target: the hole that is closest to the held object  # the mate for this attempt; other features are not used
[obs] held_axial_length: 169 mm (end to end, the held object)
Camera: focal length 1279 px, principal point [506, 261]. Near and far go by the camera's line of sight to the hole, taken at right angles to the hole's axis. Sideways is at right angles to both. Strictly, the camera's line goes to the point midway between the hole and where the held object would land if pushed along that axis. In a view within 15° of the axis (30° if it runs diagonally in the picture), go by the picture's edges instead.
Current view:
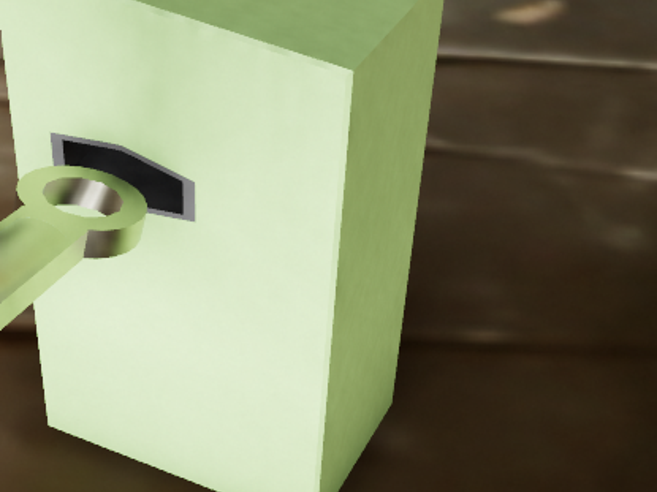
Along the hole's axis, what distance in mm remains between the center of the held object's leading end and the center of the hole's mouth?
3.5 mm
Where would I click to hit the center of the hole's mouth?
[122, 177]
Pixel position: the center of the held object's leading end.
[109, 188]
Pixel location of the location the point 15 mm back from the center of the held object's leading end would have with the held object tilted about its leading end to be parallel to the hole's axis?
[44, 248]
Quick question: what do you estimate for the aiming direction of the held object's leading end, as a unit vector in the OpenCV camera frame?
[0.18, -0.41, 0.89]
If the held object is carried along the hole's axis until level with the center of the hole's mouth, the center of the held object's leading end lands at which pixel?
[123, 175]
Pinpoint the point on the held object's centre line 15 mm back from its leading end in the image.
[56, 230]
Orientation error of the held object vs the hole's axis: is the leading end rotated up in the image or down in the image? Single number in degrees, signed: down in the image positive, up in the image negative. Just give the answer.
3
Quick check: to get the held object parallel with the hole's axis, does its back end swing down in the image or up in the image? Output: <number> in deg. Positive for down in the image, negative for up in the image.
3
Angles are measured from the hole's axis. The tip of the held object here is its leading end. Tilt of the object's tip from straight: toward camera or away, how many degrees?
Away, 14°
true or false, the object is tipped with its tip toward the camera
false
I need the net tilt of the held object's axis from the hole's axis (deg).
15
